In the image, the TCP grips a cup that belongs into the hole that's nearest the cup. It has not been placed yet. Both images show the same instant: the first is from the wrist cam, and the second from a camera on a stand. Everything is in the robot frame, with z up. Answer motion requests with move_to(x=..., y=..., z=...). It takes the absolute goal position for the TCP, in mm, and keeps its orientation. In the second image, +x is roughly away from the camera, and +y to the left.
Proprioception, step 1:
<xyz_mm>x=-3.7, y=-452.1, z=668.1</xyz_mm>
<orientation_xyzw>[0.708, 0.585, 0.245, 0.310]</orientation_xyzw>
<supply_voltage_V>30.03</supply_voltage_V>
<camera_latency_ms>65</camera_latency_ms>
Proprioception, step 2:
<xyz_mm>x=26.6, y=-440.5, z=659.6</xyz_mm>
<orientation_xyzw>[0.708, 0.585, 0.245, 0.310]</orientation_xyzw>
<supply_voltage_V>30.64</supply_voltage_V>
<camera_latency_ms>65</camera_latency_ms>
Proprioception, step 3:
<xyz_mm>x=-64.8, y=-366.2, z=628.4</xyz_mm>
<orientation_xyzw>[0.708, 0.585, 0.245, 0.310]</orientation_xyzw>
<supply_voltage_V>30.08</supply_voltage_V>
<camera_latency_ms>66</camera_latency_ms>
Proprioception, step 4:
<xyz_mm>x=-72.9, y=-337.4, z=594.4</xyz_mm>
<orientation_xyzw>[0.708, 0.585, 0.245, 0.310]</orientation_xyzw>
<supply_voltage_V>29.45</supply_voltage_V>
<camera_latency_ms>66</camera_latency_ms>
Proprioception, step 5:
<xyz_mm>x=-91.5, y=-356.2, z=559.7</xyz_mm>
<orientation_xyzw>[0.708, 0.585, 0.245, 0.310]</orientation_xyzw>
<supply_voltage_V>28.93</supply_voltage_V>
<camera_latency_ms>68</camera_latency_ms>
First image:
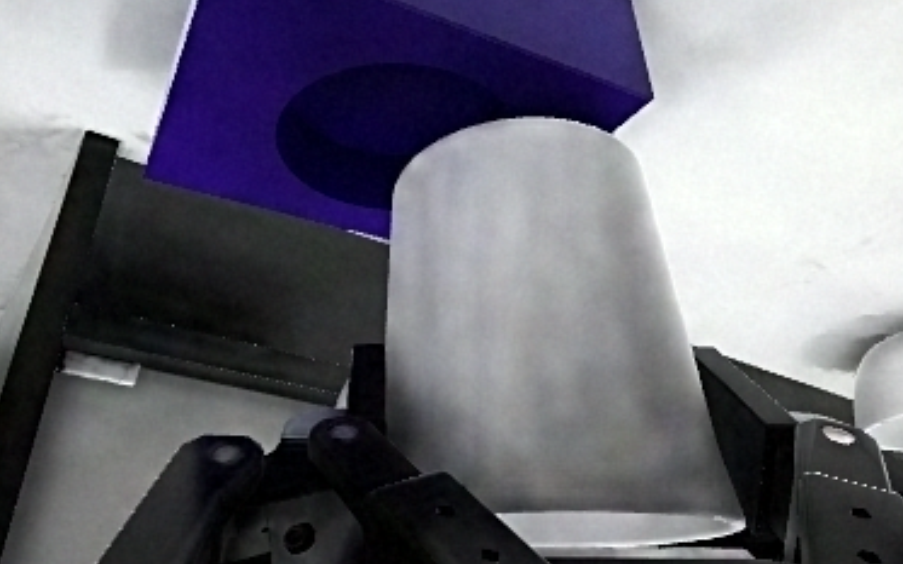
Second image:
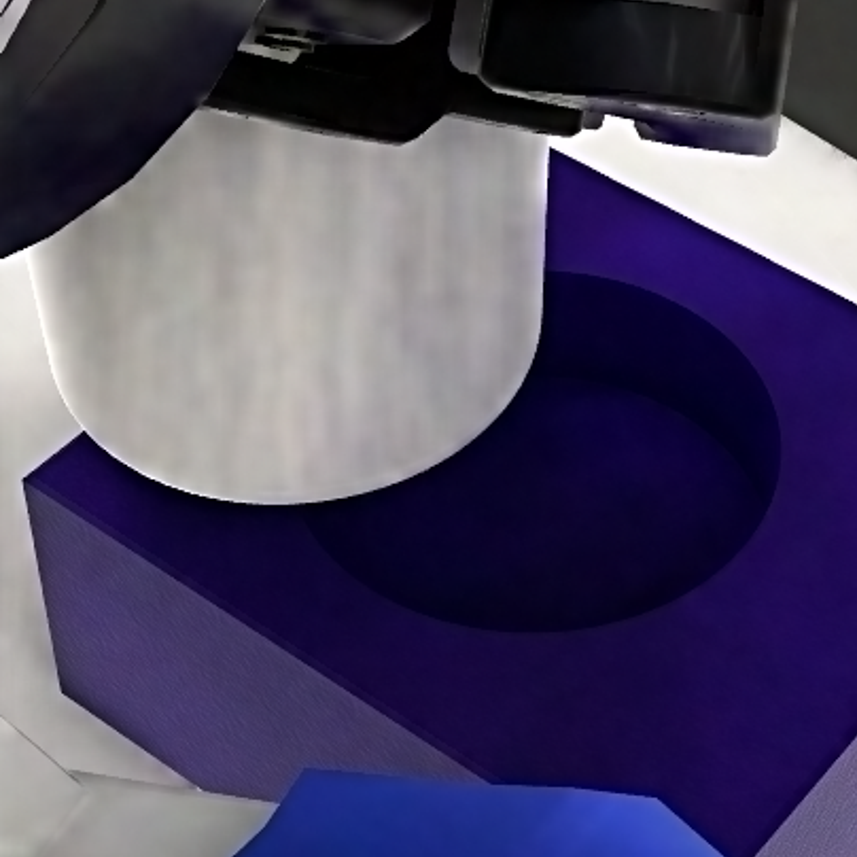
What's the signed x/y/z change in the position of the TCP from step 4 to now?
x=-18.6, y=-18.8, z=-34.7

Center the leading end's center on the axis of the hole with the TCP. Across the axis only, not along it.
move_to(x=-95.1, y=-387.1, z=559.7)
